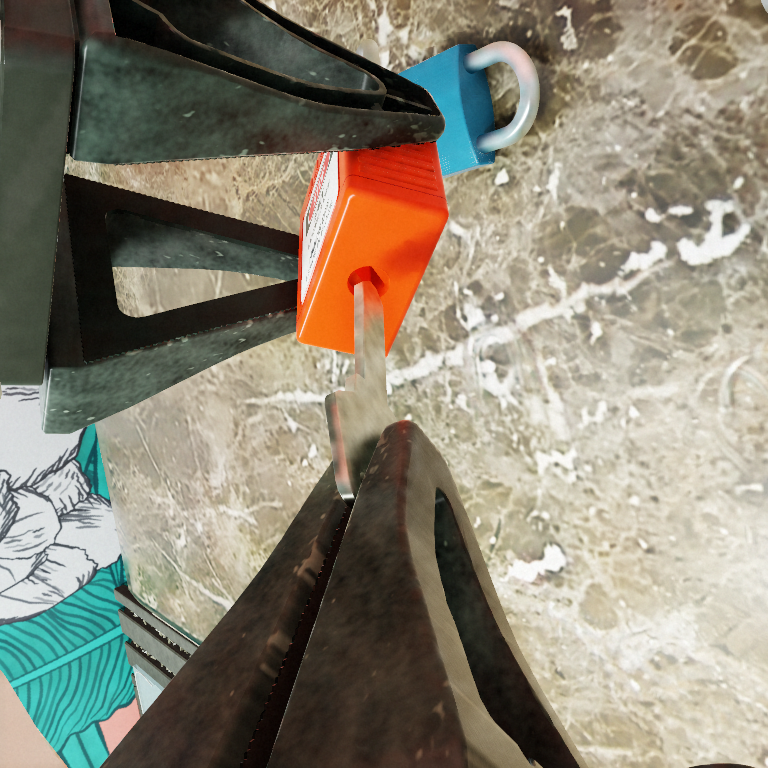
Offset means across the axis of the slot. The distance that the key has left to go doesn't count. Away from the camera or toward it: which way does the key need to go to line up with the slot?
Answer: away
